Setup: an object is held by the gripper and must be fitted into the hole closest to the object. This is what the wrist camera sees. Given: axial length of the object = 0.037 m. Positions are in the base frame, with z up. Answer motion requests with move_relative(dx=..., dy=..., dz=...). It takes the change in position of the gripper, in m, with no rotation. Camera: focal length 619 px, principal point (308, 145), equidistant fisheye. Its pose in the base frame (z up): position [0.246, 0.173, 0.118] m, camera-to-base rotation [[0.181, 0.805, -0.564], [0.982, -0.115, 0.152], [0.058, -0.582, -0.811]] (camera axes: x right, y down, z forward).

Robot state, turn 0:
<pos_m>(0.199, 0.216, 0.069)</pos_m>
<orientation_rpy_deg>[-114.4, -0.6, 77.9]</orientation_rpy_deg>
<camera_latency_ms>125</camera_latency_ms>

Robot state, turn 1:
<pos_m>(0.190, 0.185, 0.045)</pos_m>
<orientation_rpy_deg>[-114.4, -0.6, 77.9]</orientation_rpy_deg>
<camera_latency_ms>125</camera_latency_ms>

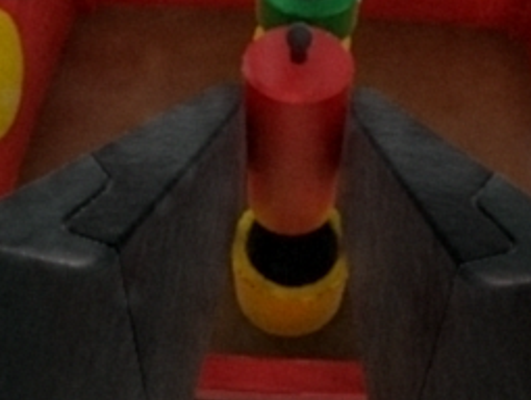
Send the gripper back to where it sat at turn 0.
move_relative(dx=0.009, dy=0.031, dz=0.024)

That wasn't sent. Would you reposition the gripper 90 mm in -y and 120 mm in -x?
move_relative(dx=-0.120, dy=-0.090, dz=0.000)
